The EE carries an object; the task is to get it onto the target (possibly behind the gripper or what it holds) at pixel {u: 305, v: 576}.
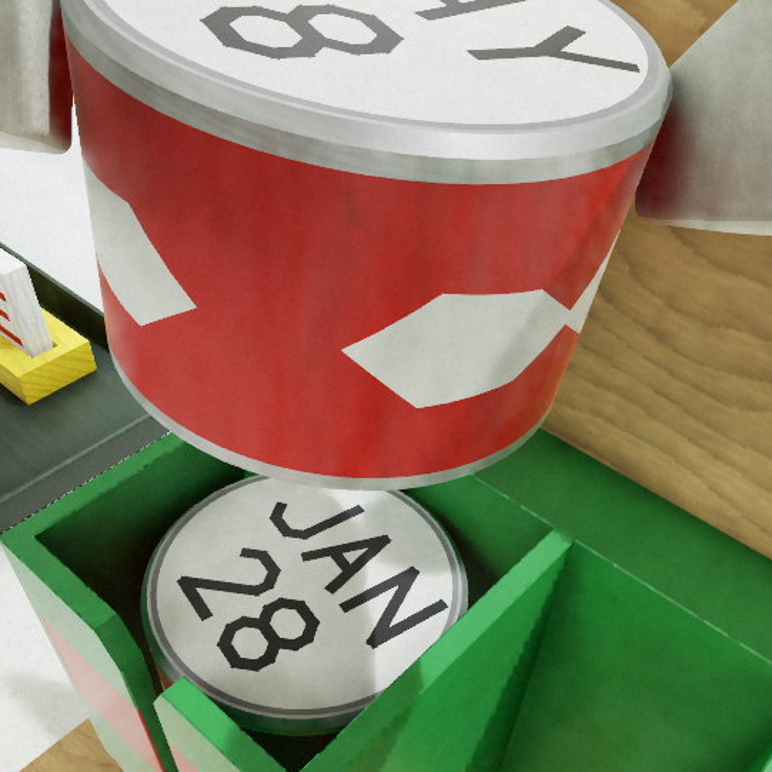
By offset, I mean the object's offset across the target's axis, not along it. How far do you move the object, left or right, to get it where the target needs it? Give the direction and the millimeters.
6 mm left

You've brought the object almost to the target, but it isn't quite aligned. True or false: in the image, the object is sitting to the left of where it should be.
False

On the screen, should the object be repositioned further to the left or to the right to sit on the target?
It should be repositioned further to the left.

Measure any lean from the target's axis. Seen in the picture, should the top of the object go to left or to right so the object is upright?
left

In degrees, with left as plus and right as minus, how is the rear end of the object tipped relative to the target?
-6°

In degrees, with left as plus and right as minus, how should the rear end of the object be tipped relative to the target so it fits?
+6°
